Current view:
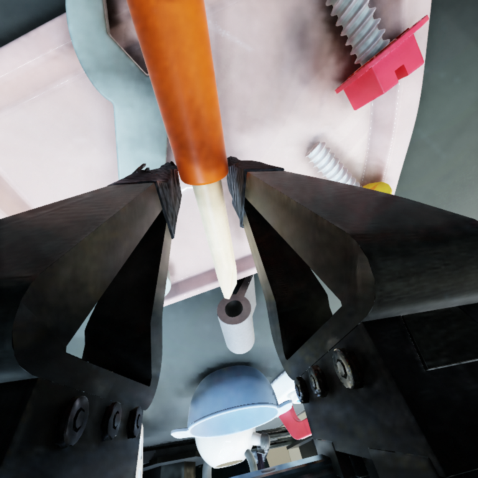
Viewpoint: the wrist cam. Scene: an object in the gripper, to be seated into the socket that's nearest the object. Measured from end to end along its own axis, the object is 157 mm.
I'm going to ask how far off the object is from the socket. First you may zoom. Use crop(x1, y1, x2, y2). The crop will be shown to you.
crop(180, 230, 300, 350)
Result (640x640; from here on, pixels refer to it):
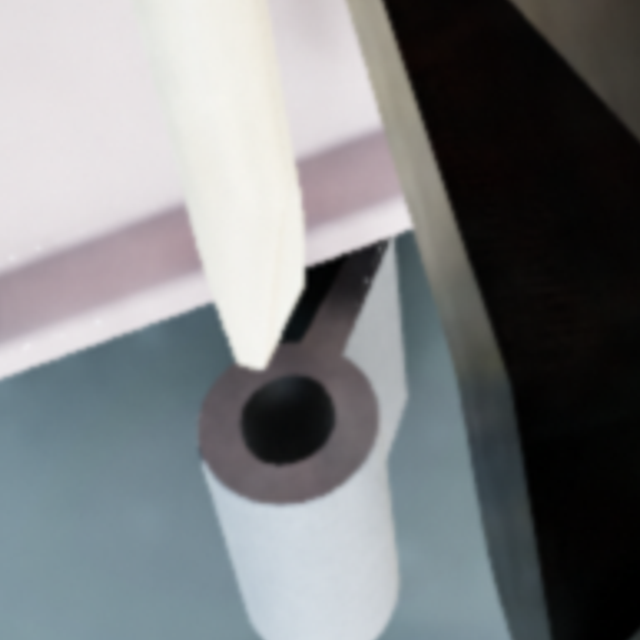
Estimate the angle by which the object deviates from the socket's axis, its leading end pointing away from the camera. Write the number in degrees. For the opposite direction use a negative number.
1
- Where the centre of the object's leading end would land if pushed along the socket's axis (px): (293, 435)
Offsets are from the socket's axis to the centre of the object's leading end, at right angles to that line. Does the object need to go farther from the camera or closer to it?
Farther from the camera, by 2.7 mm.
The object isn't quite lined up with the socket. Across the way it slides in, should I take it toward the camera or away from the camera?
away
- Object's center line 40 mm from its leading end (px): (217, 77)
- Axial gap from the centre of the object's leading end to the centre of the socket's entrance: 2.38 cm
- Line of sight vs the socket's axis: 33°
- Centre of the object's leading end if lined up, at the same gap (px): (265, 308)
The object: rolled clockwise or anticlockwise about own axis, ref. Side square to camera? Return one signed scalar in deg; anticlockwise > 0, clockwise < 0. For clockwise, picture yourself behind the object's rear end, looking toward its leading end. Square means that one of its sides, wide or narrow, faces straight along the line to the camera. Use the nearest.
-33
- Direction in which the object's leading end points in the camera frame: [0.11, 0.77, 0.63]
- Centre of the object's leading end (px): (271, 325)
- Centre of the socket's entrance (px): (287, 418)
